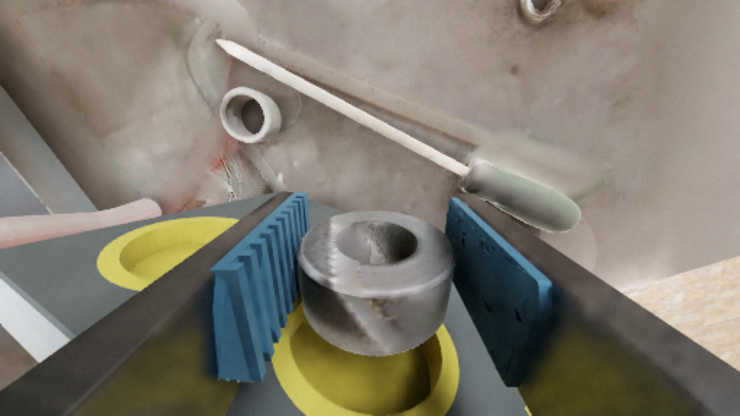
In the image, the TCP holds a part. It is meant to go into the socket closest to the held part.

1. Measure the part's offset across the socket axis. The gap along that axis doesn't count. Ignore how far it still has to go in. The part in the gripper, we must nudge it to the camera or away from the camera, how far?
To the camera, 7 mm.

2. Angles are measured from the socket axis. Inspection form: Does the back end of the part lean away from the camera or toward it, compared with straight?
The back end leans 6° toward the camera.

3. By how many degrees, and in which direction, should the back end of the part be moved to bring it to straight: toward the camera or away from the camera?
6°, away from the camera

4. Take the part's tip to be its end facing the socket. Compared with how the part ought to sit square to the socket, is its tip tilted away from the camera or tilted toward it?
Away from the camera

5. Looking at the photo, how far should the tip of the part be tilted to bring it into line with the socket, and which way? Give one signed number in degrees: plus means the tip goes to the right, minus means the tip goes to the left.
-11°
